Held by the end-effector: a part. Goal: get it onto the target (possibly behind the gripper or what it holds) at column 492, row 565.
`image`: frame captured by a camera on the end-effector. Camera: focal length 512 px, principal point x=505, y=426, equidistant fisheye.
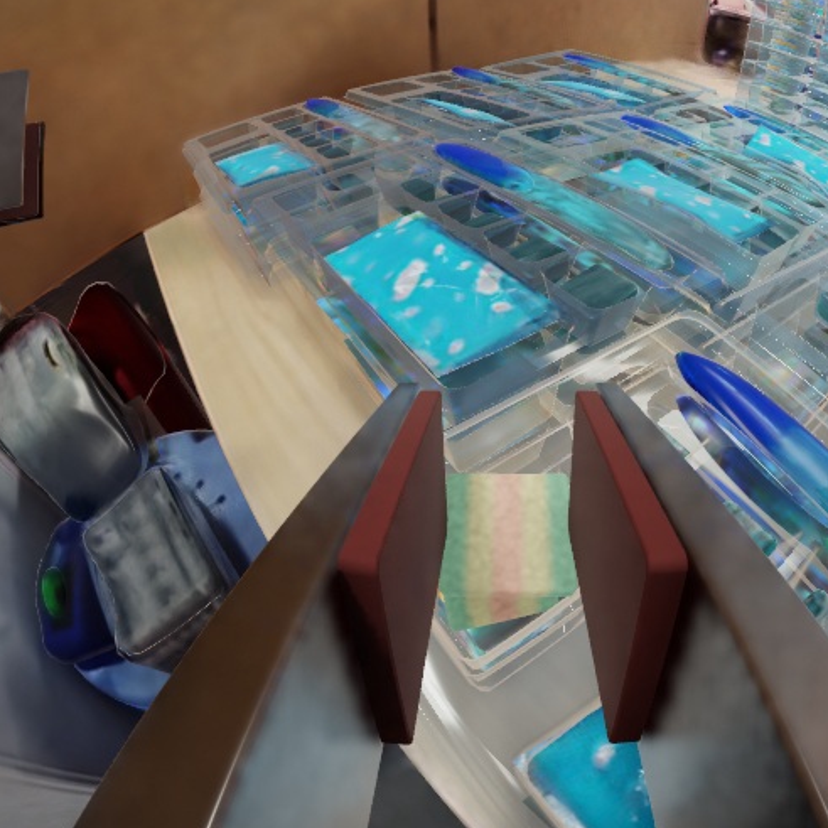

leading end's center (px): x=507, y=536
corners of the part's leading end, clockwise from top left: x=447, y=480, x=566, y=481, x=575, y=597, x=440, y=597
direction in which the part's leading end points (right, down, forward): [-0.01, 0.63, 0.77]

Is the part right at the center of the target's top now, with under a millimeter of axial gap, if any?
no
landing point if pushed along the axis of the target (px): x=507, y=574

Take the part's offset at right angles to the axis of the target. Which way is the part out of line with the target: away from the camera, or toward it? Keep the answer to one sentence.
It is out of line toward the camera.

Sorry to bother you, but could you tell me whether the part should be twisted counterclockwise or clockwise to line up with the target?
Counterclockwise
